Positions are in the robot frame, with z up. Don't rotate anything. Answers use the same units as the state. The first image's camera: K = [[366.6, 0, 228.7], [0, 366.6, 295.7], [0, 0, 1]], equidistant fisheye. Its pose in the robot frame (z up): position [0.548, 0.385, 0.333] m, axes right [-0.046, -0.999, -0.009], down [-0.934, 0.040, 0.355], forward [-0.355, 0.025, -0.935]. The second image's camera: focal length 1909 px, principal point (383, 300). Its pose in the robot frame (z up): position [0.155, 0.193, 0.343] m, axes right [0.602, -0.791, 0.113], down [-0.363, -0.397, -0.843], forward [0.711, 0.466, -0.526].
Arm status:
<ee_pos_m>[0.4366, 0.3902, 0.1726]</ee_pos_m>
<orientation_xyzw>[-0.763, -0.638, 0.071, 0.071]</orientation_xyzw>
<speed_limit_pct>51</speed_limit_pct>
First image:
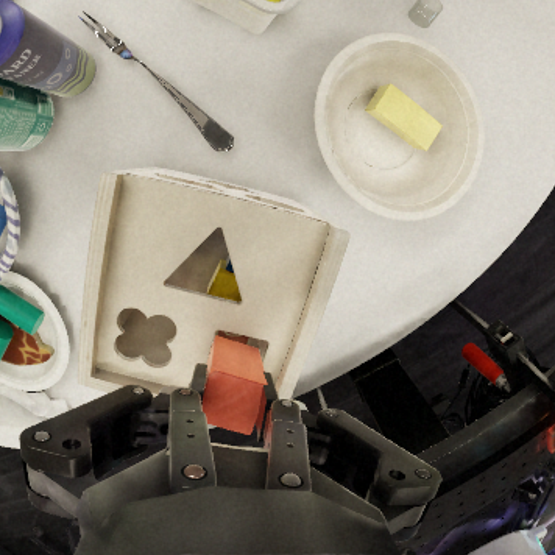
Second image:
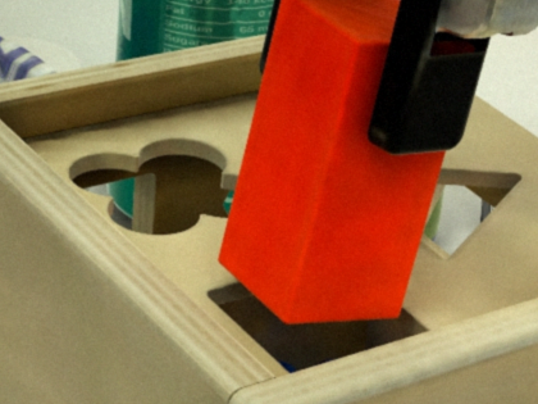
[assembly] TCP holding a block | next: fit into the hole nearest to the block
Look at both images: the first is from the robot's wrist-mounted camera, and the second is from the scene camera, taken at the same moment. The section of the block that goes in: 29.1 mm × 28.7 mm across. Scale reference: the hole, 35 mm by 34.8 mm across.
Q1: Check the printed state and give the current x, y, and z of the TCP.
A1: [0.4366, 0.3902, 0.1726]
